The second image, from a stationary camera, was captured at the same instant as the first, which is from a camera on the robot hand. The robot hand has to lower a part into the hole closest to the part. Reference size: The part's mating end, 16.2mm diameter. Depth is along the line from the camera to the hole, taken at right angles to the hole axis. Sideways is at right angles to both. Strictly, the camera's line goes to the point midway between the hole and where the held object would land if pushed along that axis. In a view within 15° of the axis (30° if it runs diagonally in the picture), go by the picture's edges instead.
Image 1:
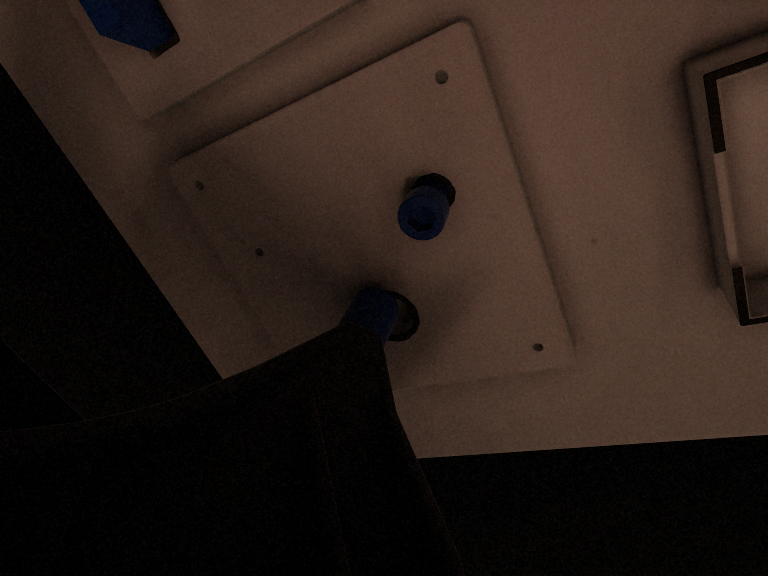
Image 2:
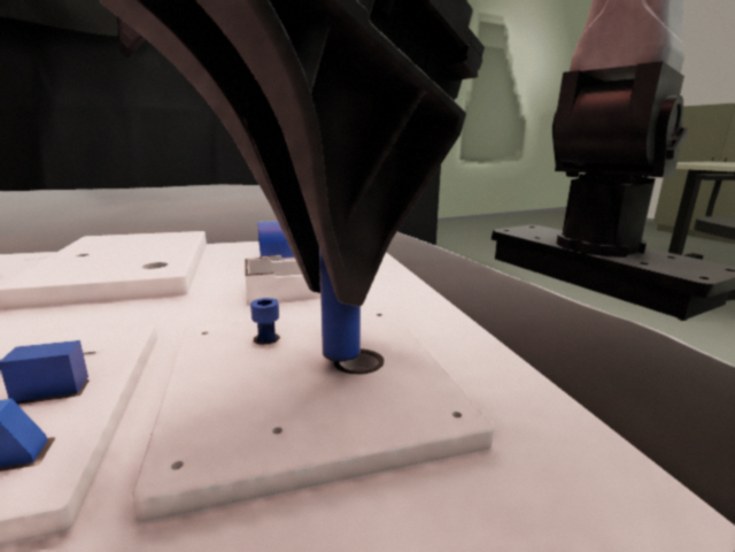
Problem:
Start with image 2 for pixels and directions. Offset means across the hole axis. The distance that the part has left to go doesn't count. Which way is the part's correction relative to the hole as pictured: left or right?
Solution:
Right

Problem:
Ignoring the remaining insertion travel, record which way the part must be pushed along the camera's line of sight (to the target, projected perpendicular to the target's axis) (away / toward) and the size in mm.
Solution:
Away, 2 mm

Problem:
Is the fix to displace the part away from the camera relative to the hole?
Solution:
Yes

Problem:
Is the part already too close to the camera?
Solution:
Yes
